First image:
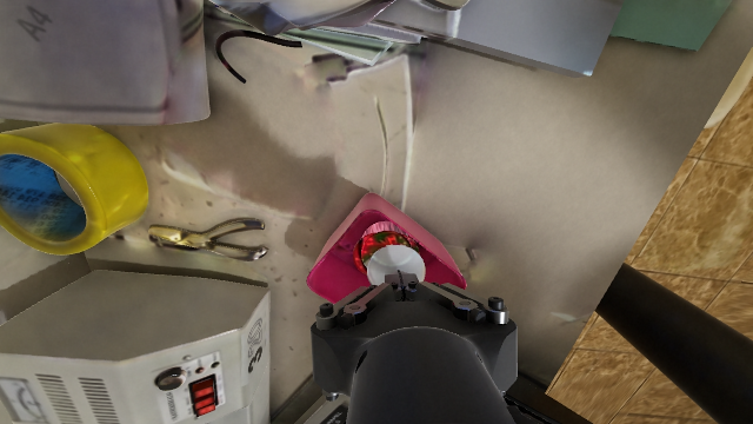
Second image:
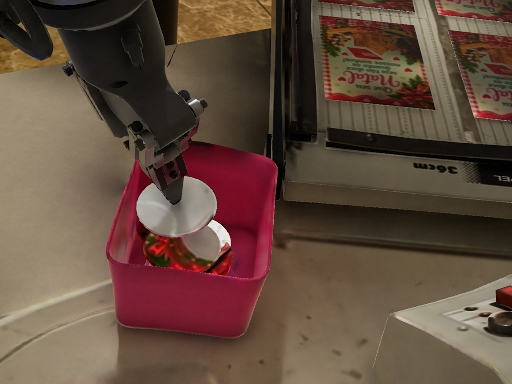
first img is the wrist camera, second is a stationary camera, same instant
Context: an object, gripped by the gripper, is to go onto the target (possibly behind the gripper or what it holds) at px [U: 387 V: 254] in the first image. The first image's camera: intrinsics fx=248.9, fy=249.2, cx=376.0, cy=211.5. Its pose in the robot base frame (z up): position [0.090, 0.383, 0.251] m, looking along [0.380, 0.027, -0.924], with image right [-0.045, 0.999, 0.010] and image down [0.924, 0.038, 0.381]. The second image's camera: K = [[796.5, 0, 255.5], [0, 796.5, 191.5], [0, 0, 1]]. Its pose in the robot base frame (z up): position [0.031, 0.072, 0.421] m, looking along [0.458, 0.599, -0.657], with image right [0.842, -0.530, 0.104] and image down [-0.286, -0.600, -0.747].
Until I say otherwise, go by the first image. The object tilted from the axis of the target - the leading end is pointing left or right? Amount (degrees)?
Right, 1°
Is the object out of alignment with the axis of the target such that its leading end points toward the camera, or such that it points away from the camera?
Away
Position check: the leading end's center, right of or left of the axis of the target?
Right
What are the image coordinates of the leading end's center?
(396, 271)
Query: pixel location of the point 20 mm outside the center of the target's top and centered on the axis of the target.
(388, 266)
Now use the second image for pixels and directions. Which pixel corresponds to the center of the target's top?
(182, 244)
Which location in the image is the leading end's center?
(176, 206)
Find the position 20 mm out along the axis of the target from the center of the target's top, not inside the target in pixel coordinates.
(183, 223)
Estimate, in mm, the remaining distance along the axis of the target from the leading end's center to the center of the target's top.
30.0 mm
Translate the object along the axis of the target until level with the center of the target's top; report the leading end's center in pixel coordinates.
(175, 238)
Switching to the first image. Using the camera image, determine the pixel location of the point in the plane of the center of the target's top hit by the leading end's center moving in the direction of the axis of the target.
(393, 253)
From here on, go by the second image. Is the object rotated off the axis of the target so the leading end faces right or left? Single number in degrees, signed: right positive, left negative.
5
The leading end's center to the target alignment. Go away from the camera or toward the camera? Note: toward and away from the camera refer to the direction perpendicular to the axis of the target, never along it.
Toward
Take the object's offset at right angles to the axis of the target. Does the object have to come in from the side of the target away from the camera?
Yes
